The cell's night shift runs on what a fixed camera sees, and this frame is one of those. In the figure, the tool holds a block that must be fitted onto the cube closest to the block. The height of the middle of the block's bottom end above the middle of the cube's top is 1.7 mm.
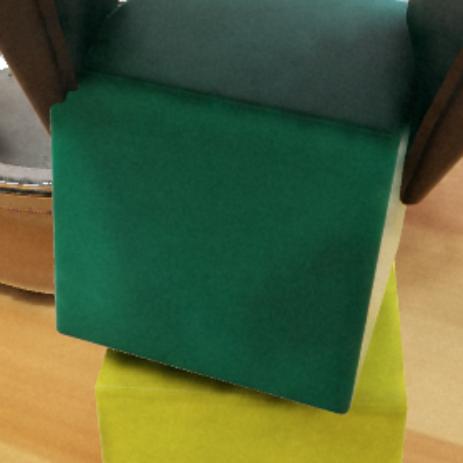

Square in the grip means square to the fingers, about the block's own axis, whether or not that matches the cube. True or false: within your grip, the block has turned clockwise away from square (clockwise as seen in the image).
True

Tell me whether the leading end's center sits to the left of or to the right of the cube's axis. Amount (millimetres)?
1.9 mm left

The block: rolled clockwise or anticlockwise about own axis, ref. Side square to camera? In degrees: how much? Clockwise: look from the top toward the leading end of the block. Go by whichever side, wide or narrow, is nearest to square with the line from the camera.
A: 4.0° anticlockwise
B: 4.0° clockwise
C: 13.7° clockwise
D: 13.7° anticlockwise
C

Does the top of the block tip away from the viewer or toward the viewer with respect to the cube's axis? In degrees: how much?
0.4° toward

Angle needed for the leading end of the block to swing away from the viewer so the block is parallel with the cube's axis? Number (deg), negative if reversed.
-0.4

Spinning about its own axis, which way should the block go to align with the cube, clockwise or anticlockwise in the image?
It should go anticlockwise.

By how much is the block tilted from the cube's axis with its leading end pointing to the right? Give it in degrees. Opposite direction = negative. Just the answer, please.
-5.1

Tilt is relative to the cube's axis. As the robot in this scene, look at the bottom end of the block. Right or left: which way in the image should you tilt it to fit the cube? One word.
right

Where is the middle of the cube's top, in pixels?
[258, 298]

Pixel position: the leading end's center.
[240, 286]

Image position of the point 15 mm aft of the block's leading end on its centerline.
[252, 164]

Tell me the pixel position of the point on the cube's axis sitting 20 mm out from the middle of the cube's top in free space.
[258, 133]

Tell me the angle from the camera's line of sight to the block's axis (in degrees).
52.0

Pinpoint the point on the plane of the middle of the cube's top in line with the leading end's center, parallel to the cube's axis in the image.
[240, 299]

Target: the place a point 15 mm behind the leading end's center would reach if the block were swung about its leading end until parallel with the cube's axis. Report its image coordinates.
[238, 163]
